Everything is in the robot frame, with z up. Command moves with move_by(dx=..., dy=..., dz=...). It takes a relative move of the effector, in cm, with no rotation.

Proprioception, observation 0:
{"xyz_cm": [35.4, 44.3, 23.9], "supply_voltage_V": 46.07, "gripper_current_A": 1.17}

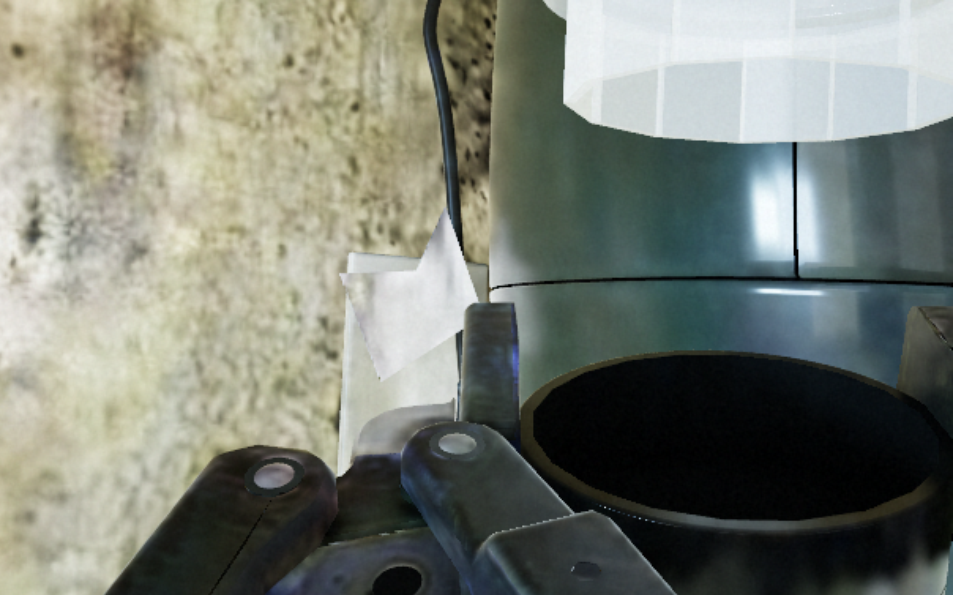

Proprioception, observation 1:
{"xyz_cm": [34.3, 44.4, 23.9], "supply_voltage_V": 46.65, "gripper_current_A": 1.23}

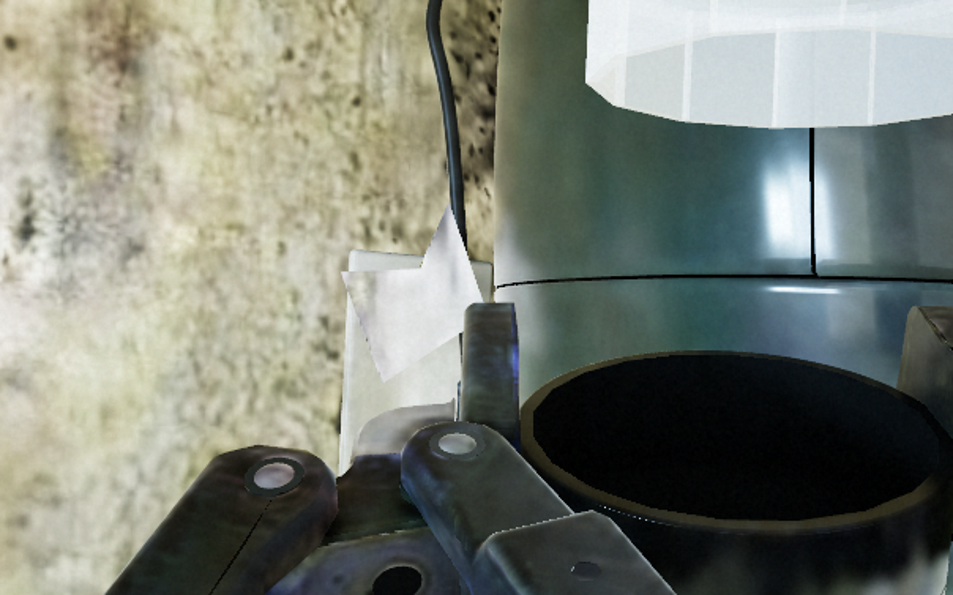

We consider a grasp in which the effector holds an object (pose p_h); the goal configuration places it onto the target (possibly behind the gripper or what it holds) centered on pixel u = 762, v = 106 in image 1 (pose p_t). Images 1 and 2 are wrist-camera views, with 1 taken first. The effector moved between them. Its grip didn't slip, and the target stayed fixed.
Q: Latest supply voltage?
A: 46.65 V
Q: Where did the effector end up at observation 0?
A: [35.4, 44.3, 23.9]
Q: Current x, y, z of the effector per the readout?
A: [34.3, 44.4, 23.9]
